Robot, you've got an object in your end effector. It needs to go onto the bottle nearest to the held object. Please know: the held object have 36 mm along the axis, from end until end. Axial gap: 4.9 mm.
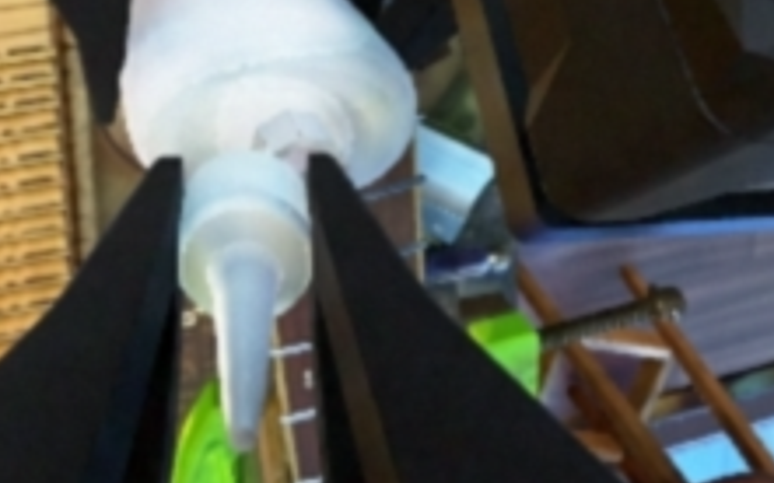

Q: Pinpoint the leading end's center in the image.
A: (245,210)
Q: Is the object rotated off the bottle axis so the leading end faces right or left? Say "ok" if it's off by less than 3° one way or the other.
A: right
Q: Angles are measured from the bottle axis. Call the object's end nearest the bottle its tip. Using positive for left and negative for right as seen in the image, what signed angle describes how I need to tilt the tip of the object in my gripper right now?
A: 10°
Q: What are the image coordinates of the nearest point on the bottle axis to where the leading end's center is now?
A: (315,199)
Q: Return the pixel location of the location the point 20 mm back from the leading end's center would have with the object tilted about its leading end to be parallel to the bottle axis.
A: (283,324)
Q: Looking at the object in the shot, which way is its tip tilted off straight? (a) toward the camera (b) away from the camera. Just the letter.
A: b
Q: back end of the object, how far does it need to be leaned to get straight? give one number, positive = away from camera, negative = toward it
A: +7°
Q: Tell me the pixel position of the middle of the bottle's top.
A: (305,178)
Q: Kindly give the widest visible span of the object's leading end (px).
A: 130
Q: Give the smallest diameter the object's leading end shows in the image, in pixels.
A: 119
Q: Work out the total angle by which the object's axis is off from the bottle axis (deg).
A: 12
